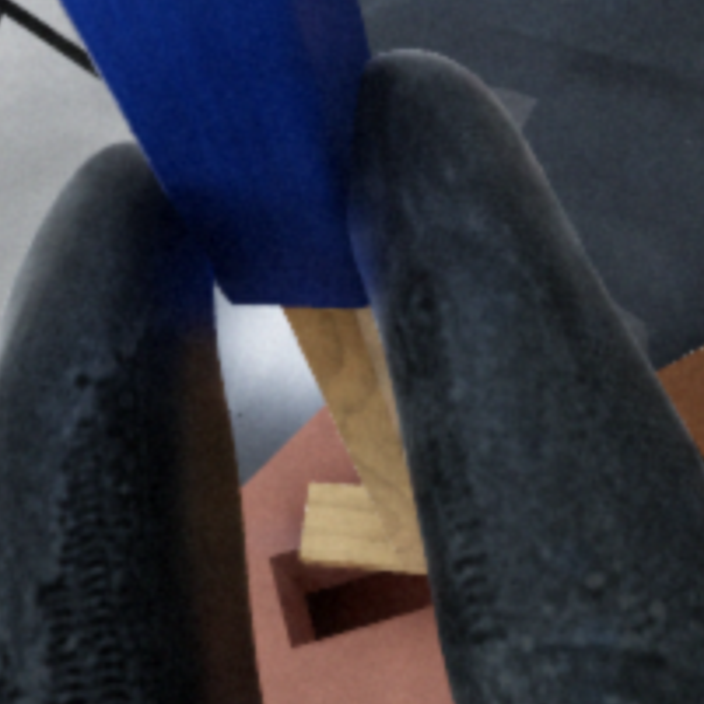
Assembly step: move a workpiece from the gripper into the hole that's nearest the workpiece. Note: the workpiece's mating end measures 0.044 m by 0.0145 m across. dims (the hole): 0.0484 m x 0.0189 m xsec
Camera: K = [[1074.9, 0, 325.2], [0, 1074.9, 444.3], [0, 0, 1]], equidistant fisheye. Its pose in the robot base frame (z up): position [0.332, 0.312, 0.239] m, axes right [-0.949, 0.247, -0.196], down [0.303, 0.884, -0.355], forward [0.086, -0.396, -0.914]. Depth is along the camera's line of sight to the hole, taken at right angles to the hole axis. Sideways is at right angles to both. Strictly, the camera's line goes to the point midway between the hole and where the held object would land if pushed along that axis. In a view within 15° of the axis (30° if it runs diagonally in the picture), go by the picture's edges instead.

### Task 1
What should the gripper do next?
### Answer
Turn the workpiece 22.0° counterclockwise, as seen from its tail end. Move the workpiece 6.8 mm left. Then guide it straight in.
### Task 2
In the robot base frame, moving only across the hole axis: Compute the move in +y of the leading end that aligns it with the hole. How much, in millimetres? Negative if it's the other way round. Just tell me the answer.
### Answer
1.9
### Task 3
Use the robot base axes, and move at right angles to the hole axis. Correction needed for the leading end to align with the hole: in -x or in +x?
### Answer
+x
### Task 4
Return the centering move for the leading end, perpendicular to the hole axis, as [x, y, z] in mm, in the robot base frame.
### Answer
[6.6, 1.9, 0.0]
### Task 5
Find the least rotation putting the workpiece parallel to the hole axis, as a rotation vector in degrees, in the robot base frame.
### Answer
[1, 1, 0]
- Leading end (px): [425, 535]
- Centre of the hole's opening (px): [399, 565]
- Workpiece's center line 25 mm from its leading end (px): [412, 495]
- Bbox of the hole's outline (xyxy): [268, 482, 536, 648]
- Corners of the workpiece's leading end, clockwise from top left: [314, 490], [547, 505], [542, 582], [304, 564]
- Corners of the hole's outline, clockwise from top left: [268, 557], [505, 482], [536, 573], [291, 648]
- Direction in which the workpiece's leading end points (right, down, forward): [0.17, 0.34, 0.92]
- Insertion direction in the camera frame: [0.20, 0.36, 0.91]
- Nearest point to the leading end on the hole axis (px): [394, 555]
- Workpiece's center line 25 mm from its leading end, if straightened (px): [409, 493]
